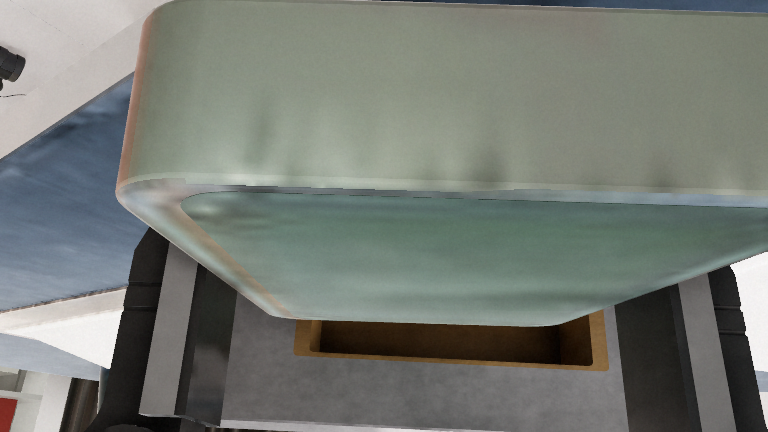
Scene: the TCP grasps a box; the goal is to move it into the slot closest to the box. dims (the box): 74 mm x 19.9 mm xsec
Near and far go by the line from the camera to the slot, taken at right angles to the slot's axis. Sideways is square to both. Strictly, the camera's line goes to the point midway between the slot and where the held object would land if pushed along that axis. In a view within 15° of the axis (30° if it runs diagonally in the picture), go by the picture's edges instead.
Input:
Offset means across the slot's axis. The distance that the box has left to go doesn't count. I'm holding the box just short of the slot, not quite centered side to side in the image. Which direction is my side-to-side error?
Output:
Leftward.
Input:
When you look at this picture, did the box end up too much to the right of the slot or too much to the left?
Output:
left
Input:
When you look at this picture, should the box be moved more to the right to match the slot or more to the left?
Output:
right
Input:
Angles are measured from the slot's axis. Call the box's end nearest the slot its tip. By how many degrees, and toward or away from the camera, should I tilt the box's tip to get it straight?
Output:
6.9 degrees, toward the camera.
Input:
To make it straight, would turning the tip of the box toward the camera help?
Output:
Yes
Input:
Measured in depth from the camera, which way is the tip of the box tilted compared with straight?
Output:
Away from the camera
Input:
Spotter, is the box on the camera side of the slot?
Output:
No
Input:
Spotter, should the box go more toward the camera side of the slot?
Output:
Yes
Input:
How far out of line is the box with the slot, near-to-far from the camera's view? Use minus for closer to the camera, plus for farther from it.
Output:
+2.8 mm
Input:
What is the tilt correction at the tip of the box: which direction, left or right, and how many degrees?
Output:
Right, 2.5°
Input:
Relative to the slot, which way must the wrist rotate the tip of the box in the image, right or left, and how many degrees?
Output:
Right, 2.5 degrees
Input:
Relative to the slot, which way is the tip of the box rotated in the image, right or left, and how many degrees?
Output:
Left, 2.5 degrees
